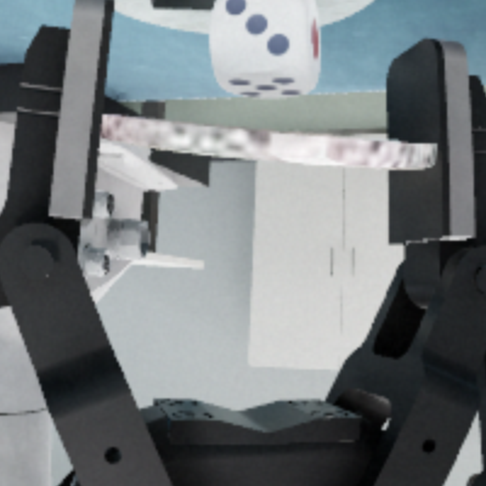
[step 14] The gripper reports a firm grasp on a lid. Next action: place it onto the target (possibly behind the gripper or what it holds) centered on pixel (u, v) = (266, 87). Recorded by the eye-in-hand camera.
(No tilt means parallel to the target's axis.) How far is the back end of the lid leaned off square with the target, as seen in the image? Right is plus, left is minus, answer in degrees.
-4°
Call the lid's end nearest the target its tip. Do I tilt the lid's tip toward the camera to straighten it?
No.
